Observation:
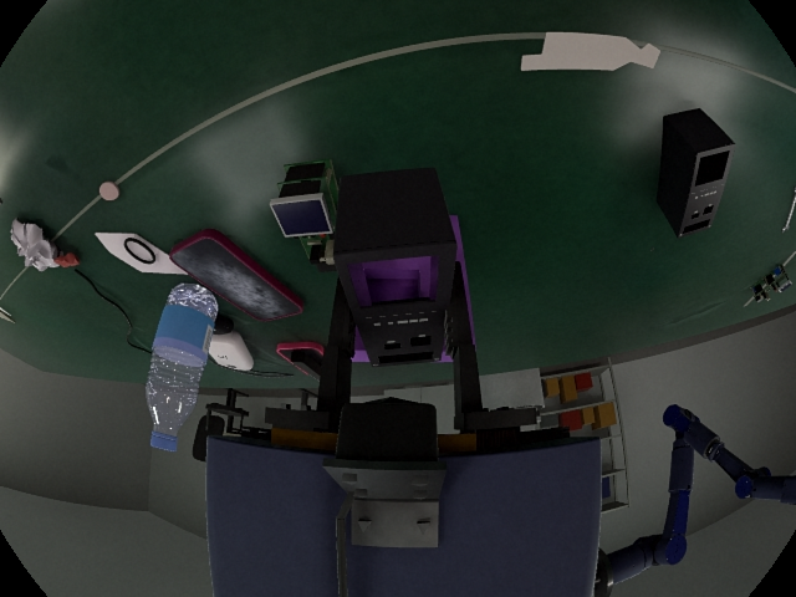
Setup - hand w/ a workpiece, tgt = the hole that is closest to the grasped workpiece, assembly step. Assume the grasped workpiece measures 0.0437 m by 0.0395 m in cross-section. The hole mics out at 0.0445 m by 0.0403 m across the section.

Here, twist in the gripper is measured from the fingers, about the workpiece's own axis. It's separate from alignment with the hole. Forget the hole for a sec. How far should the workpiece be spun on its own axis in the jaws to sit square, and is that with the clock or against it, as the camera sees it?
5 degrees with the clock
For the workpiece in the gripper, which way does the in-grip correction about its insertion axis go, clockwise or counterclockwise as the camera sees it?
clockwise
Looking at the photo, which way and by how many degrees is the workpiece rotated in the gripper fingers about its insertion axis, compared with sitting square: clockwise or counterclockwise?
counterclockwise, 5°
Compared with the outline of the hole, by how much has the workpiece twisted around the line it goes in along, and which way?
Anticlockwise, 4°.
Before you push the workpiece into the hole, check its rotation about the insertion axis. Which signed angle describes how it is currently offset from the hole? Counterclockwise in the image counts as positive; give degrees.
+4°
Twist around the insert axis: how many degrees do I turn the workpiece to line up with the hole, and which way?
4°, clockwise
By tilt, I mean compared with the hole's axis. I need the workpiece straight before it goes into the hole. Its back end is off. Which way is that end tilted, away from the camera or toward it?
Away from the camera.
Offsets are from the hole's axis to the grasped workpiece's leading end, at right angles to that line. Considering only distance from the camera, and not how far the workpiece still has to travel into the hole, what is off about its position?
It is too close to the camera
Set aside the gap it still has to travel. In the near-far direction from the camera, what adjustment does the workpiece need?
Move it farther from the camera.
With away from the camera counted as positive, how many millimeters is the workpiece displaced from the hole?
-25.4 mm
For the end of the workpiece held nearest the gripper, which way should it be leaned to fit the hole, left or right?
right
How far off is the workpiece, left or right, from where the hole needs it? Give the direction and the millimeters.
9.9 mm right
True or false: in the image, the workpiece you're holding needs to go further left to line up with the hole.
True
